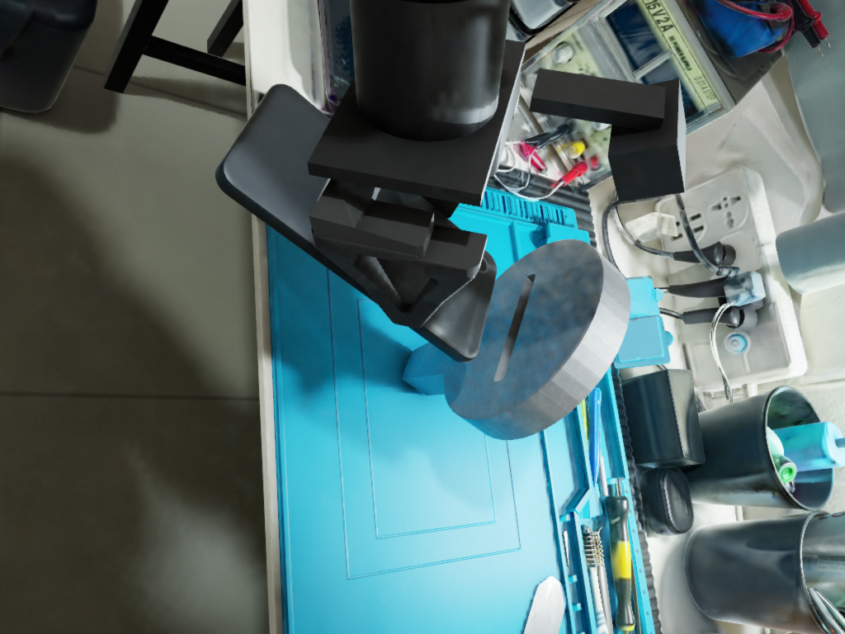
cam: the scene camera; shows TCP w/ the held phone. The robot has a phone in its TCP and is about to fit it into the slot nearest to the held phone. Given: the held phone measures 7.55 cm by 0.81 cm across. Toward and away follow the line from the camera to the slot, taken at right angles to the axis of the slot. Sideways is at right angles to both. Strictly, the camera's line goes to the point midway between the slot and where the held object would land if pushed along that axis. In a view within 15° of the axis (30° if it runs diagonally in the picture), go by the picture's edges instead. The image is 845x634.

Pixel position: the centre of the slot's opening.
(515, 325)

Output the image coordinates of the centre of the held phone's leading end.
(484, 313)

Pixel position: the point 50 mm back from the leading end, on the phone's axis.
(418, 260)

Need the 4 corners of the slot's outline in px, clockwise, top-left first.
(526, 276), (536, 272), (504, 379), (492, 382)

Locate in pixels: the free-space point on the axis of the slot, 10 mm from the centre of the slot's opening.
(503, 315)

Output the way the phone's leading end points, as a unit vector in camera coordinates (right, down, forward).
[0.73, 0.55, 0.41]

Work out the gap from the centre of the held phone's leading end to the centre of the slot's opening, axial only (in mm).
24.7 mm

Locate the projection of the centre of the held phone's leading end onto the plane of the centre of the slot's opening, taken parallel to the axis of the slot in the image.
(515, 337)

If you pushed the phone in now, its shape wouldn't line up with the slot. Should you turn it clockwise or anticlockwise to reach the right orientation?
Turn it clockwise.

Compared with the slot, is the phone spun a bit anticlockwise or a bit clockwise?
anticlockwise

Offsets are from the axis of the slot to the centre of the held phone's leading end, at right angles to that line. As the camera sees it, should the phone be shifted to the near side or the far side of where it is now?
the far side

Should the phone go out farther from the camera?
Yes

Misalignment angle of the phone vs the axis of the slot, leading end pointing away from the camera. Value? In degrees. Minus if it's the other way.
1.3
